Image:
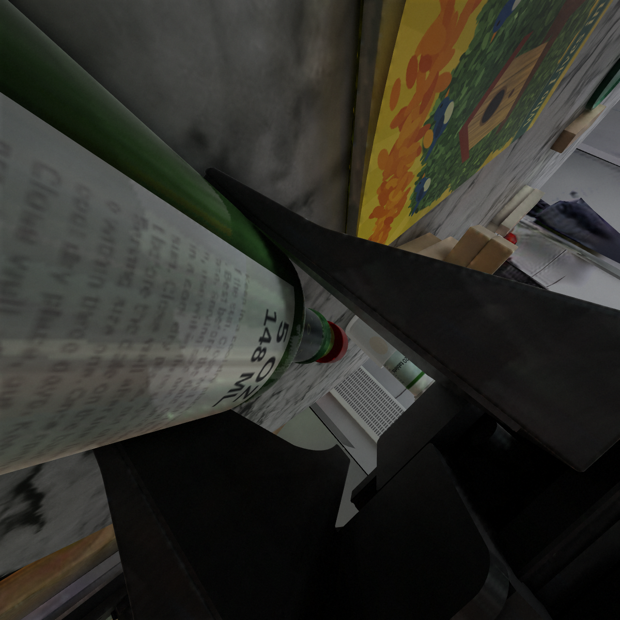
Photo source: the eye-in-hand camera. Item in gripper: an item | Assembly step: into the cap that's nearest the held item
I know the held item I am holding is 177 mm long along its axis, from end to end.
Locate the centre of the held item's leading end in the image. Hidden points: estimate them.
(314, 338)
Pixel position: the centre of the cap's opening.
(322, 341)
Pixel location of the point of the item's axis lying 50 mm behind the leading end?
(273, 328)
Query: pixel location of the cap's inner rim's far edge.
(304, 335)
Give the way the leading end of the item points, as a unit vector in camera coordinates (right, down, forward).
[0.32, 0.17, 0.93]
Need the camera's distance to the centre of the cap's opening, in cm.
15.1 cm
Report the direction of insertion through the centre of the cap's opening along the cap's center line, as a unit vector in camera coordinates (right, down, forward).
[0.33, 0.20, 0.92]
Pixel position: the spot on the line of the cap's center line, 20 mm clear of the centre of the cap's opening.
(310, 337)
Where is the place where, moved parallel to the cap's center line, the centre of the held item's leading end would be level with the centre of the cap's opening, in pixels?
(316, 338)
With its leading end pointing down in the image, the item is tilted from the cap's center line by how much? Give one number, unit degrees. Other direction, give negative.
-1
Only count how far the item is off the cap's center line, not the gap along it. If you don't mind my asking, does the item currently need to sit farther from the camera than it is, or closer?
closer
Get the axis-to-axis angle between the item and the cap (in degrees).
2 deg
